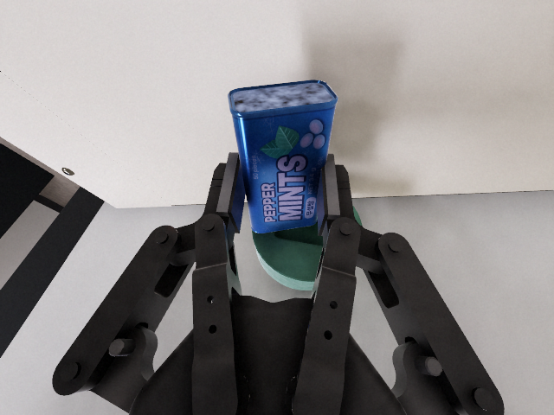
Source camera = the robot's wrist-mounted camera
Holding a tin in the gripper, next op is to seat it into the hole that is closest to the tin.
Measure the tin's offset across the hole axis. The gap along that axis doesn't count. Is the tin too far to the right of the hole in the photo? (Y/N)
N
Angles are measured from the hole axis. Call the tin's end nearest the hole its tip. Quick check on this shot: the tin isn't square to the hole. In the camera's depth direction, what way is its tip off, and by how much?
Toward the camera, 10°
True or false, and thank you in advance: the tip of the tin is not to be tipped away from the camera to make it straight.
False
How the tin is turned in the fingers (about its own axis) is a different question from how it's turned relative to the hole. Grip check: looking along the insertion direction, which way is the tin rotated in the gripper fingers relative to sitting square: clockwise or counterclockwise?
Counterclockwise
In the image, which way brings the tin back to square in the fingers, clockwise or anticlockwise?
clockwise
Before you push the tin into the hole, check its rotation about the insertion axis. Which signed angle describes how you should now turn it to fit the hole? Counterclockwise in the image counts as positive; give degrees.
-22°
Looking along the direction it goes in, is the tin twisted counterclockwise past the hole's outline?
Yes.
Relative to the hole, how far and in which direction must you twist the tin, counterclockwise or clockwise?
Twist it 22° clockwise.
